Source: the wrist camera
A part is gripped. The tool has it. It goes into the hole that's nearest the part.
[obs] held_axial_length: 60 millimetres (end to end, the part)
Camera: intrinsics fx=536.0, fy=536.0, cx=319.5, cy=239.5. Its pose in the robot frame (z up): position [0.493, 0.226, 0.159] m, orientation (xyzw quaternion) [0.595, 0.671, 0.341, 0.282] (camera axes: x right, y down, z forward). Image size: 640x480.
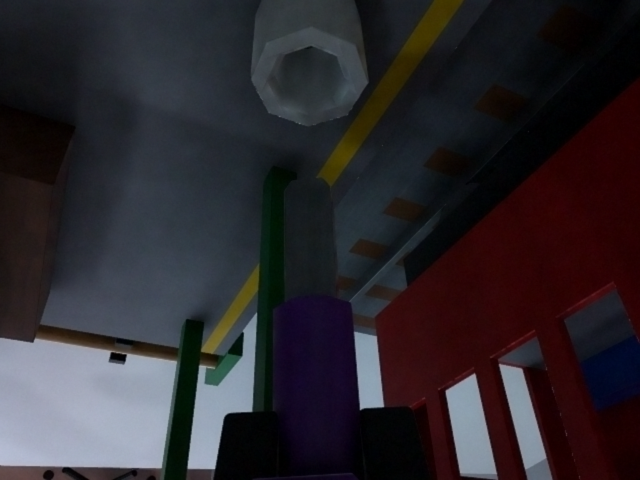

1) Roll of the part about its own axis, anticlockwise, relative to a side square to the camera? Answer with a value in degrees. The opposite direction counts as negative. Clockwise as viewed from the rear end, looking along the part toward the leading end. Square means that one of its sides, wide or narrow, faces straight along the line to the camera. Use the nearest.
6
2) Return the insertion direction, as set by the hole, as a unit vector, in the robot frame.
[0.00, 0.00, -1.00]
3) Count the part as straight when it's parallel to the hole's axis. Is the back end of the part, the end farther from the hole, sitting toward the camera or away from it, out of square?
Away from it
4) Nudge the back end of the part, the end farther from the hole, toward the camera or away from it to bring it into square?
Toward the camera
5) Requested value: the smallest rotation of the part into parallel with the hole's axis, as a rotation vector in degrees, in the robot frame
[2, -6, 0]
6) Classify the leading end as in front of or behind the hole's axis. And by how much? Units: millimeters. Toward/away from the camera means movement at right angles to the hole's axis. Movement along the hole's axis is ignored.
behind, 4.9 mm
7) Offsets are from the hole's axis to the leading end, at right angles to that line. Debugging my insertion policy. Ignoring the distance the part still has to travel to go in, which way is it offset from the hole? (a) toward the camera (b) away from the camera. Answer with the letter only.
b
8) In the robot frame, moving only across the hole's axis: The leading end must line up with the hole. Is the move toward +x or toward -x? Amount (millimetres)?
-x, 4.9 mm
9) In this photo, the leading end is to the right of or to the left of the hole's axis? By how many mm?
left, 0.6 mm
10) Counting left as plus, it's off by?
0.6 mm
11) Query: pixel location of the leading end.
[309, 187]
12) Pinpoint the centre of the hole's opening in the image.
[309, 81]
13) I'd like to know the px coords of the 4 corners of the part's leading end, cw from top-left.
[287, 177], [326, 173], [329, 196], [293, 199]
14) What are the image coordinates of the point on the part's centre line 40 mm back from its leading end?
[317, 415]
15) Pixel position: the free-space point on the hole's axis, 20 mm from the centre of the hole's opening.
[311, 150]
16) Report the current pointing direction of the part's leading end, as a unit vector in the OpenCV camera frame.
[-0.04, -0.86, 0.51]
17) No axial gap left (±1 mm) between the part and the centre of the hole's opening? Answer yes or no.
no
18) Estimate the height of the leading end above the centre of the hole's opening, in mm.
24.4 mm
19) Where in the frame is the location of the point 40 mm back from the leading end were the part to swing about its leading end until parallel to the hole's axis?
[314, 405]
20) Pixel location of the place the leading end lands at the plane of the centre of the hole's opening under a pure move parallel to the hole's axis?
[307, 101]
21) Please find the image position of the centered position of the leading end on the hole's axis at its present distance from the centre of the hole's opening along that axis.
[312, 167]
